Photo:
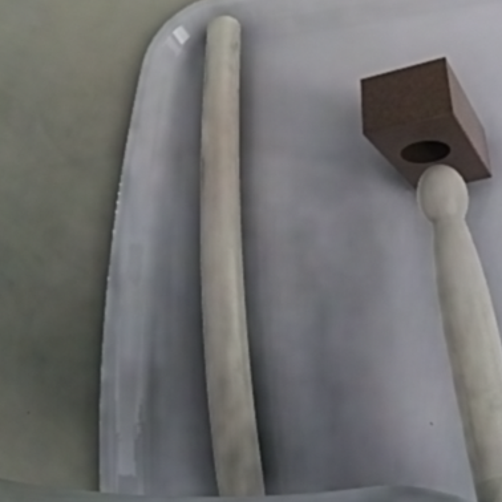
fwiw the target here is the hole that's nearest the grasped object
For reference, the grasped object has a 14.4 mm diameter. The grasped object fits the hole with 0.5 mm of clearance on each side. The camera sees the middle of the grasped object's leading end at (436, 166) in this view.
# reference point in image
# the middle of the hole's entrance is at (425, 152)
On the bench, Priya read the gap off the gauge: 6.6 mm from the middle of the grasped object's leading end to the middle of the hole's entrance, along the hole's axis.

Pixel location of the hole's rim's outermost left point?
(400, 155)
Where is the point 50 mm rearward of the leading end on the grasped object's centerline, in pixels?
(470, 332)
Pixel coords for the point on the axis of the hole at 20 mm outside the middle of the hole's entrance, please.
(432, 213)
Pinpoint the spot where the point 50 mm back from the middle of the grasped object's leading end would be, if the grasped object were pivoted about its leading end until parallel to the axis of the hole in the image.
(456, 334)
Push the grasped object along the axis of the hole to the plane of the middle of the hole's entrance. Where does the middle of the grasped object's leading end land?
(434, 146)
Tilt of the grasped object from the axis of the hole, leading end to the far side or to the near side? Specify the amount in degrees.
far side, 1°
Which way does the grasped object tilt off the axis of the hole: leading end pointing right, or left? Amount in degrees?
left, 4°
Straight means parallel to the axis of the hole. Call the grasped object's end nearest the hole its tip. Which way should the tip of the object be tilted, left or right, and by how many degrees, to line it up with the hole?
Right, 4 degrees
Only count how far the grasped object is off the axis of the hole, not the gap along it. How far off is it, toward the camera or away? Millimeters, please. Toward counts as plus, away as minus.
+3.3 mm
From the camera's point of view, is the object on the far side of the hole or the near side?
The near side
